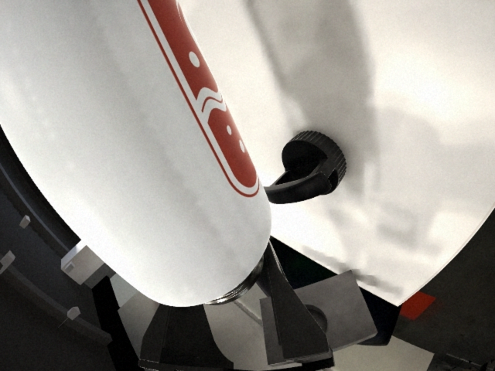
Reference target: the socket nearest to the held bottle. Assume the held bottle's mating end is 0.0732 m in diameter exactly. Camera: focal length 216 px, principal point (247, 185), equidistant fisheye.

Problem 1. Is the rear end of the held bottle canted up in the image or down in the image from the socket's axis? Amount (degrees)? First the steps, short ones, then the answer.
Leading end at (223, 266)
50 mm back along its center line: (182, 215)
If it were straight, that would be at (183, 215)
The difference has a component of 1.3 px up in the image
At about 1.35 px/mm, that's 1.3 / 1.35 = 1.0 mm
Its rear end leans asin(1.0 / 50) = 1° that way, so its leading end points down in the image
So: Up, 1°
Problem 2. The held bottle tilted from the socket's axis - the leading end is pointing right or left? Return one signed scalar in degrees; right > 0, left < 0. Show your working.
Leading end at (223, 266)
50 mm back along its center line: (182, 215)
If it were straight, that would be at (183, 215)
The difference has a component of 2.2 px left
At about 1.6 px/mm, that's 2.2 / 1.6 = 1.4 mm
Its rear end leans asin(1.4 / 50) = 2° that way, so its leading end points right
So: 2
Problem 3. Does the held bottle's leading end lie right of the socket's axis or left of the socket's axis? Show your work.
Leading end at (223, 266), socket at (302, 326)
Gap along the axis ≈ 228.3 mm
Pushed straight in, it lands at (289, 338)
Its miss has a component of 14.3 px left
Scale that way ≈ 0.66 px/mm
Offset = 14.3 / 0.66 = 21.7 mm
So: Left
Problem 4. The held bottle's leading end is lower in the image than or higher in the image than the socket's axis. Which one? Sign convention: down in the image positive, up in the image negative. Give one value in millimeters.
16.7
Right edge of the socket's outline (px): (327, 320)
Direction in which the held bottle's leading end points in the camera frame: [0.37, 0.77, 0.52]
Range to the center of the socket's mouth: 35.4 cm
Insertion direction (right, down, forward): [0.35, 0.76, 0.54]
